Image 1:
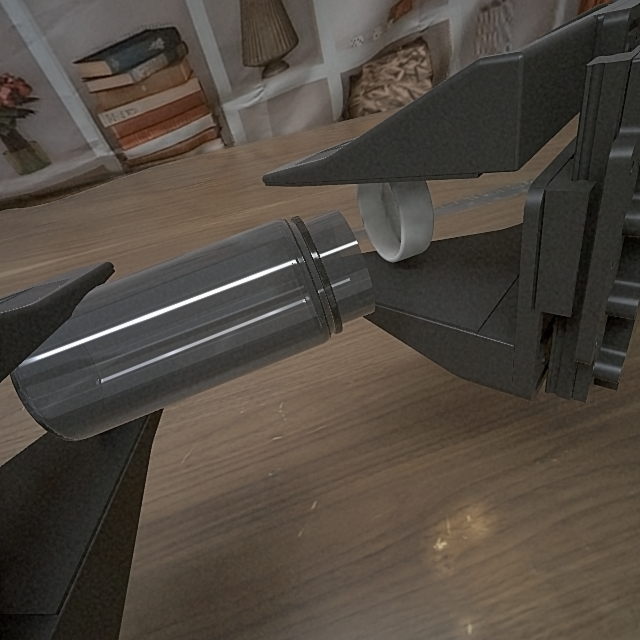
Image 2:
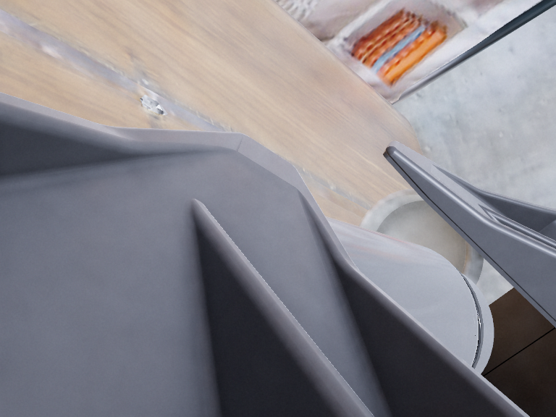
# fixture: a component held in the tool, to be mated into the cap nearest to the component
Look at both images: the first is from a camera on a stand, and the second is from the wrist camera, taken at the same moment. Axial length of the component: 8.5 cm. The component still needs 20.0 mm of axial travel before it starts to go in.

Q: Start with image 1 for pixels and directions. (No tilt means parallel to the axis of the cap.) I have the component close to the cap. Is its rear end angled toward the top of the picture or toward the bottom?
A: Bottom

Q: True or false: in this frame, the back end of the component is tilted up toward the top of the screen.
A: False

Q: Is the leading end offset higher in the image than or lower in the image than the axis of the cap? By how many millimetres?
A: 11.8 mm lower

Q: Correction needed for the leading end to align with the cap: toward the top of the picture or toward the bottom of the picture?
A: Up

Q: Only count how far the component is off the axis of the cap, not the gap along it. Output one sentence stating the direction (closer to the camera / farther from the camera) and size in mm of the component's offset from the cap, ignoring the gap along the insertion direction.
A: The component is 22.9 mm closer to the camera.

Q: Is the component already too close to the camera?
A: Yes

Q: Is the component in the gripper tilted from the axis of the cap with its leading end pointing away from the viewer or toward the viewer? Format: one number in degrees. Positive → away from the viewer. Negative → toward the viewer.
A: -5

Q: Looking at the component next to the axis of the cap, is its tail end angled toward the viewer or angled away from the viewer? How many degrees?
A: 5° away

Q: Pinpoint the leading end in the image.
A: (352, 262)

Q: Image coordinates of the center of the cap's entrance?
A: (377, 212)

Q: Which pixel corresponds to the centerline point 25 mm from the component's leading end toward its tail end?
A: (268, 294)

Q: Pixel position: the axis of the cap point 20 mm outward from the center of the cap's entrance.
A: (322, 230)

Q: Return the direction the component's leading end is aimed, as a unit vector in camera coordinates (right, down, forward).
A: [0.93, -0.37, 0.07]

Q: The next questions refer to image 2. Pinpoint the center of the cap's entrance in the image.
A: (408, 250)

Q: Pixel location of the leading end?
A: (430, 329)

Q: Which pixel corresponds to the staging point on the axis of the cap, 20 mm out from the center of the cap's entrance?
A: (376, 240)

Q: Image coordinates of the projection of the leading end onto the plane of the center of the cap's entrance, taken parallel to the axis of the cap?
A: (458, 331)

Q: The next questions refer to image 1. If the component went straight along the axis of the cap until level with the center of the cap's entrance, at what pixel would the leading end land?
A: (416, 239)

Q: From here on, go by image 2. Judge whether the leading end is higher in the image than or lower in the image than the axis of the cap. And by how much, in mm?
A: 18.3 mm lower

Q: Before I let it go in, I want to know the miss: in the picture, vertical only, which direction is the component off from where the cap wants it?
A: Down
